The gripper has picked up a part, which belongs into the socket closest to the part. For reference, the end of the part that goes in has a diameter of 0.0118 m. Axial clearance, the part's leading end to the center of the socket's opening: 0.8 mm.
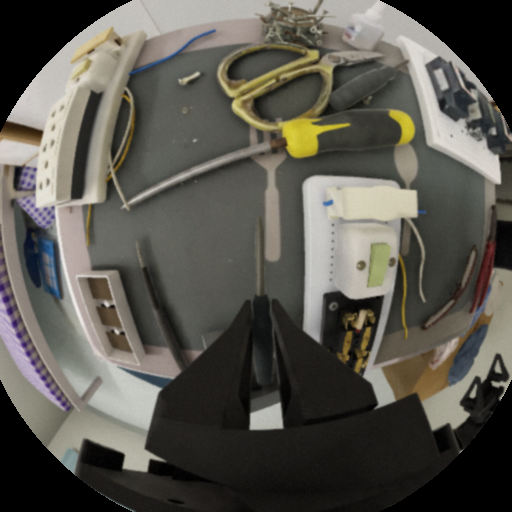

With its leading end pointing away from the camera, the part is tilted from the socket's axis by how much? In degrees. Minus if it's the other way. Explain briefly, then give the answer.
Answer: If it were straight, the part would be seen about 39° from end-on
It's seen about 47° from end-on
Its rear end leans 47 - 39 = 8° away from the camera, so its leading end points toward the camera
Final answer: -8
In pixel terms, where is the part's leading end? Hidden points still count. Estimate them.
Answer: [265, 382]
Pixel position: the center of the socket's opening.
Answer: [254, 383]
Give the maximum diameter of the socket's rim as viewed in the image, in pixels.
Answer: 21 px
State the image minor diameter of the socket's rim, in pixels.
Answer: 15 px
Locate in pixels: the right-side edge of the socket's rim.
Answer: [265, 382]
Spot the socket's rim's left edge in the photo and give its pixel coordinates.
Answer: [244, 383]
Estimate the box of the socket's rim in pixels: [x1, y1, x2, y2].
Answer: [244, 376, 265, 391]
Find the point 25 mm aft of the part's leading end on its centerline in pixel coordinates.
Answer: [263, 353]
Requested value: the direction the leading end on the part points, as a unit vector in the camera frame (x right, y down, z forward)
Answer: [0.05, 0.99, 0.10]
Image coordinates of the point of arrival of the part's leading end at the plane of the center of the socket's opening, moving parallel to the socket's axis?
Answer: [265, 382]
